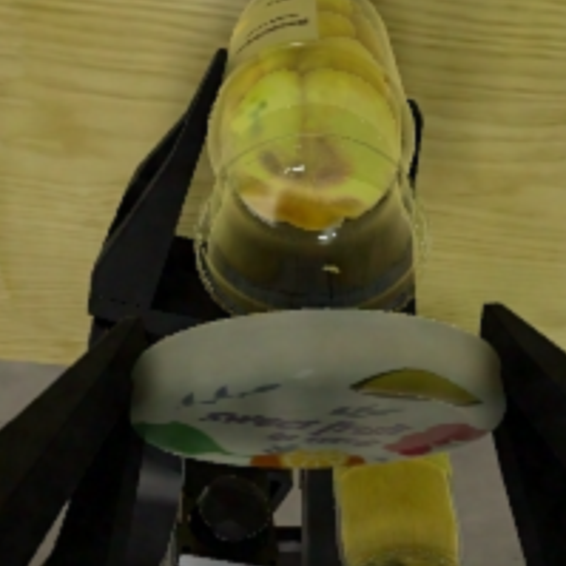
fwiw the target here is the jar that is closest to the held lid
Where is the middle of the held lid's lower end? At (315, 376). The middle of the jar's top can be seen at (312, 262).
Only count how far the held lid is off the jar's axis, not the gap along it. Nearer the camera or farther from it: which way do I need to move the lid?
Farther from it.
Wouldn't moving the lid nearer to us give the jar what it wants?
No
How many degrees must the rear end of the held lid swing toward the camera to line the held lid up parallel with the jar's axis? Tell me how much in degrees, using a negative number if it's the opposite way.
21
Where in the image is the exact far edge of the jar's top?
(314, 342)
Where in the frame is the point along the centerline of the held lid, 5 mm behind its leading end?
(316, 408)
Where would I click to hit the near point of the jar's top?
(310, 164)
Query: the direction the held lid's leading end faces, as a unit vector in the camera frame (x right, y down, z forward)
[-0.02, -0.79, 0.62]
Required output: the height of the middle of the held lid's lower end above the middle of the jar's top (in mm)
39 mm
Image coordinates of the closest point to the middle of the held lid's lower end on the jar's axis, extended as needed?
(315, 419)
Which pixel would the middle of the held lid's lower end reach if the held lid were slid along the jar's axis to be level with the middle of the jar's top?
(312, 222)
